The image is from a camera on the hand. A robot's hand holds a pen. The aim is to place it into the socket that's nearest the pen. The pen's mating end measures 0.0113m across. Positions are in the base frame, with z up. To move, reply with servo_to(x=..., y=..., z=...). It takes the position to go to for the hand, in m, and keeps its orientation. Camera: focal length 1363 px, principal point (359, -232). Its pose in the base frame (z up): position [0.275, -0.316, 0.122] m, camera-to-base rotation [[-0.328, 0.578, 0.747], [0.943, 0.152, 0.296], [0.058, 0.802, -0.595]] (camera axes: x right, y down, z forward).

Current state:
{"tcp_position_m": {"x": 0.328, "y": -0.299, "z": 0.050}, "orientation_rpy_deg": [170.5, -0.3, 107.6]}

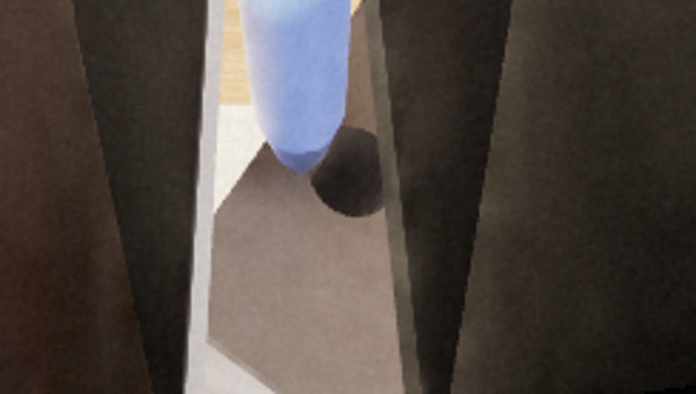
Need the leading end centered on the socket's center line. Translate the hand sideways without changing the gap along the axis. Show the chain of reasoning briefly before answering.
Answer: Now at {"x": 0.328, "y": -0.299, "z": 0.050}
Move by {"x": 0.000, "y": 0.007, "z": 0.000}
x: 0.328 + 0.000 = 0.328
y: -0.299 + 0.007 = -0.292
z: 0.050 + 0.000 = 0.050
Final answer: servo_to(x=0.328, y=-0.292, z=0.050)
